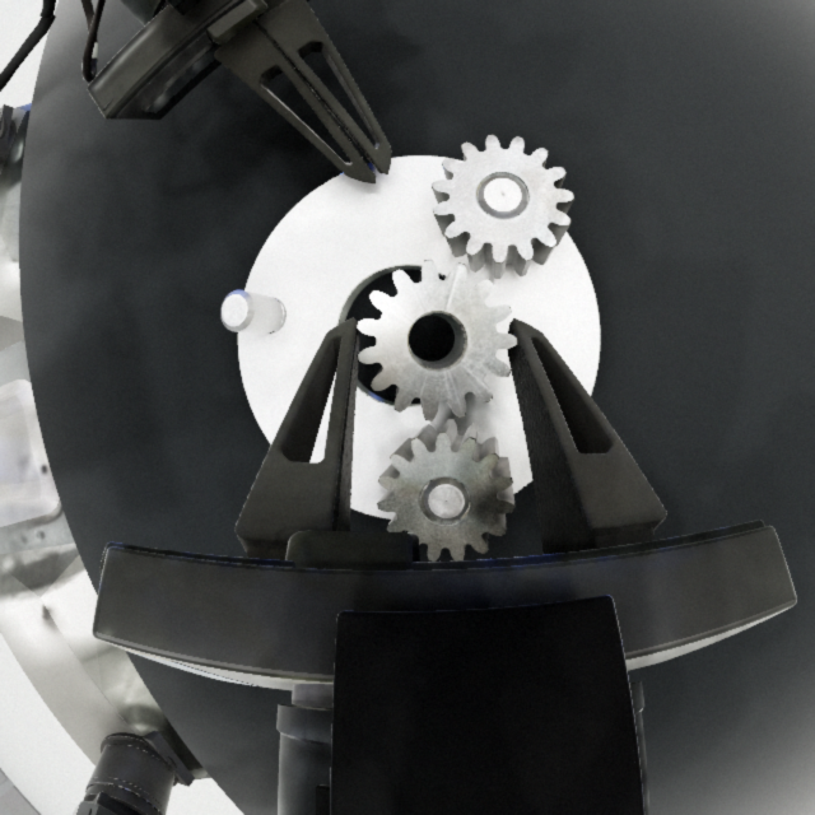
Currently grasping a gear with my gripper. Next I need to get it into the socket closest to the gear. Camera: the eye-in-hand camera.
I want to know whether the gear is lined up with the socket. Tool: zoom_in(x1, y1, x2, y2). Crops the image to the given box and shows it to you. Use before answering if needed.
zoom_in(260, 140, 610, 490)
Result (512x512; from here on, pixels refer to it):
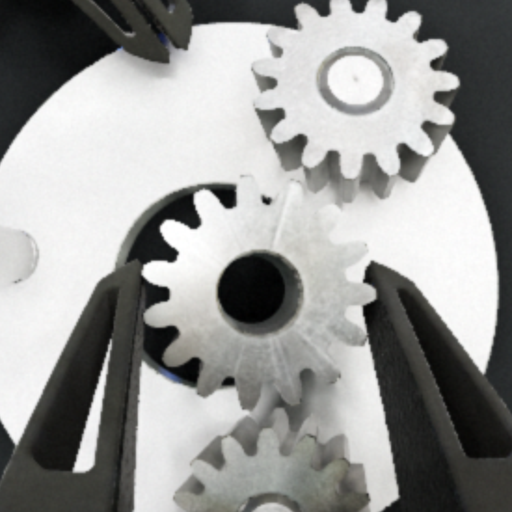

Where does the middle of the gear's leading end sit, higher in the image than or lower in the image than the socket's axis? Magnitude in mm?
Lower, 1.5 mm

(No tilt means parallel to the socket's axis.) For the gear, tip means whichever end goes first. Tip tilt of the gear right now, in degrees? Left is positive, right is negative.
+11°

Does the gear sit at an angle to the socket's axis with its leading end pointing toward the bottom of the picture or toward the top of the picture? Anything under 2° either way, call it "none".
Up

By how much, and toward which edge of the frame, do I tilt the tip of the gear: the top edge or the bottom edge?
4° toward the bottom edge

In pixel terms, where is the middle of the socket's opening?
(210, 285)

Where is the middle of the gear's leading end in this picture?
(250, 289)

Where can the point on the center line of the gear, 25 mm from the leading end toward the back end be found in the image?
(259, 293)

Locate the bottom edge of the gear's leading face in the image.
(250, 385)

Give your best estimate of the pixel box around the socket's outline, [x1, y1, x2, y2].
[112, 182, 316, 388]

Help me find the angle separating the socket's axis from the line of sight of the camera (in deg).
12°

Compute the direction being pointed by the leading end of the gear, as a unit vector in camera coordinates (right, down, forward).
[0.00, -0.19, 0.98]

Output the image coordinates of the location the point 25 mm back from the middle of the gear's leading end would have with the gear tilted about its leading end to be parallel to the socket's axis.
(231, 284)

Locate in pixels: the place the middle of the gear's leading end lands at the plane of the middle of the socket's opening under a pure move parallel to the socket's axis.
(257, 291)

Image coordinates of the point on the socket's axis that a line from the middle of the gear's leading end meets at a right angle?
(200, 283)

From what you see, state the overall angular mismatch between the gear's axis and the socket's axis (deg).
12°
